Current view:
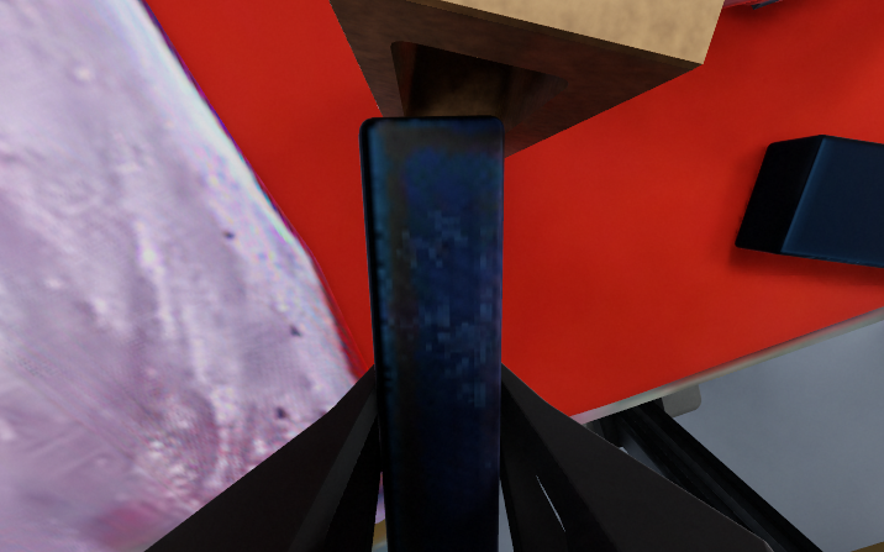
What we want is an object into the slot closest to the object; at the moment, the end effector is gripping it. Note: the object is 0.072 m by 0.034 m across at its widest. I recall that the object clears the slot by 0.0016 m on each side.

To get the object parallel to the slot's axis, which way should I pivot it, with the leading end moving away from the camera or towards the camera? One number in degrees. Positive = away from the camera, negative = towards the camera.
-2
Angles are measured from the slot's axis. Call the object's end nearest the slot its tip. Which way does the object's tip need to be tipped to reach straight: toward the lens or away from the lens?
Toward the lens, by 2°.
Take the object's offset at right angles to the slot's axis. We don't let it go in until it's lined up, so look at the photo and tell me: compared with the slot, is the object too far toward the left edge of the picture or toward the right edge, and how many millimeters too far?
Toward the left edge, 8.3 mm
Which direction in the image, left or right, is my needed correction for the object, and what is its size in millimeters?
Right, 8.3 mm
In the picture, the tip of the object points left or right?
left
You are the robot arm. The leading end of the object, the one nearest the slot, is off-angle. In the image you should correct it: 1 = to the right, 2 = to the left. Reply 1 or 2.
1
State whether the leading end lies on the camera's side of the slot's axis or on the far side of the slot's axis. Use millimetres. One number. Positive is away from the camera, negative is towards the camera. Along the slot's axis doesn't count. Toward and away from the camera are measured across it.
5.7
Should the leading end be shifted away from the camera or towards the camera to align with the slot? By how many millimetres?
5.7 mm towards
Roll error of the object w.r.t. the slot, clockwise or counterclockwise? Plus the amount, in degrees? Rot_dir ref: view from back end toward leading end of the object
0°
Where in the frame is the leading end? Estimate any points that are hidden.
(428, 143)
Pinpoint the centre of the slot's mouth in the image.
(461, 108)
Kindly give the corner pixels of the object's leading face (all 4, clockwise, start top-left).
(358, 113), (504, 111), (463, 158), (387, 160)
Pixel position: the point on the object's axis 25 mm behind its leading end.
(430, 222)
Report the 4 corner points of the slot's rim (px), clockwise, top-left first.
(388, 36), (576, 80), (494, 141), (405, 122)
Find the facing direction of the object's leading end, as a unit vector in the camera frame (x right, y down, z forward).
[-0.03, -0.98, -0.21]
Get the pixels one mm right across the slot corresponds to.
3.3
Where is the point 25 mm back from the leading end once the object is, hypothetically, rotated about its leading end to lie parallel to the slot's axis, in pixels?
(414, 220)
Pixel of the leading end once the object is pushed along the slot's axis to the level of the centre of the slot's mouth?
(434, 108)
